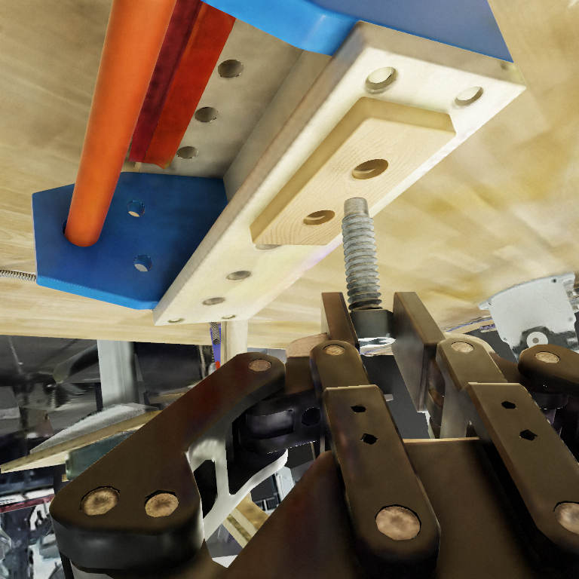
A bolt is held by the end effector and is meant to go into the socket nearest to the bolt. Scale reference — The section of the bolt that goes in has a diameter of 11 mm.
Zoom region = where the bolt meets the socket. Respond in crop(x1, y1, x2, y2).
crop(250, 140, 430, 320)
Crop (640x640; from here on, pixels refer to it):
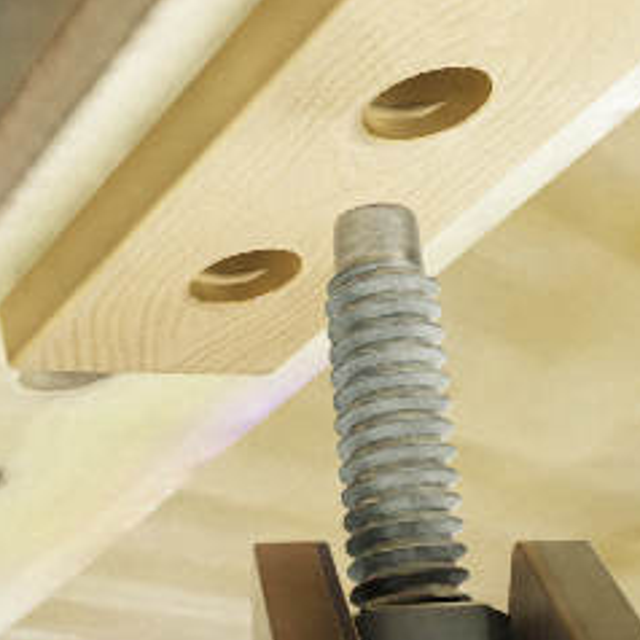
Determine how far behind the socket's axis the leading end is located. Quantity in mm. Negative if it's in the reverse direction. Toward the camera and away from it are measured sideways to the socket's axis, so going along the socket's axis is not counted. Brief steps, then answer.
Leading end at [374, 218], socket at [428, 106]
Gap along the axis ≈ 11.2 mm
Pushed straight in, it lands at [346, 121]
Its miss has a component of 11.3 px toward the viewer
Scale that way ≈ 4.71 px/mm
Offset = 11.3 / 4.71 = 2.4 mm
Answer: -2.4
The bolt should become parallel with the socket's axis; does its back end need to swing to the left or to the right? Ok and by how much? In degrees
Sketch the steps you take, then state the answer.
Leading end at [374, 218]
30 mm back along its center line: [401, 506]
If it were straight, that would be at [453, 496]
The difference has a component of 52.1 px to the left
At about 10.65 px/mm, that's 52.1 / 10.65 = 4.9 mm
Its back end leans asin(4.9 / 30) = 9° that way, so its leading end points to the right
Answer: right, 9 degrees
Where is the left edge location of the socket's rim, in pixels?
[363, 127]
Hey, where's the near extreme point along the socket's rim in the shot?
[420, 74]
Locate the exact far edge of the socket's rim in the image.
[435, 136]
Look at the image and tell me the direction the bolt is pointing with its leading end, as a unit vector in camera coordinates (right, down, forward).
[-0.05, -0.96, 0.28]
